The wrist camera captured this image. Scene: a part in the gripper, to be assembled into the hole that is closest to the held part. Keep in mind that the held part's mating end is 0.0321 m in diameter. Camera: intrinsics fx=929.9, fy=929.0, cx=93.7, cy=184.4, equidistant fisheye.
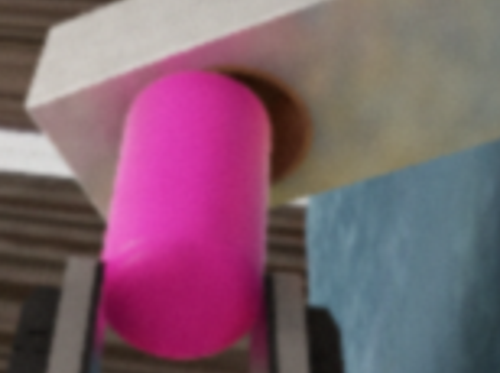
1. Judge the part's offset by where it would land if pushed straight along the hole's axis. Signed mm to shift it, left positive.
-7.2 mm

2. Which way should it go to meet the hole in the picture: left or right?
Right

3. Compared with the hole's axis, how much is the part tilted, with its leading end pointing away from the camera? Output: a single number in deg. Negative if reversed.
+4

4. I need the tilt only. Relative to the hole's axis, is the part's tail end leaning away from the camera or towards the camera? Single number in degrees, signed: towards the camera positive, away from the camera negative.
+4
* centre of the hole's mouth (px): (230, 133)
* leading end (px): (198, 131)
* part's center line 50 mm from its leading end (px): (184, 292)
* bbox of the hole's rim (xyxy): [157, 72, 305, 189]
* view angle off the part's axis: 35 degrees
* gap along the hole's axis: 2.3 mm
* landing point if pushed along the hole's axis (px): (198, 125)
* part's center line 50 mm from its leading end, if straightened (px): (180, 305)
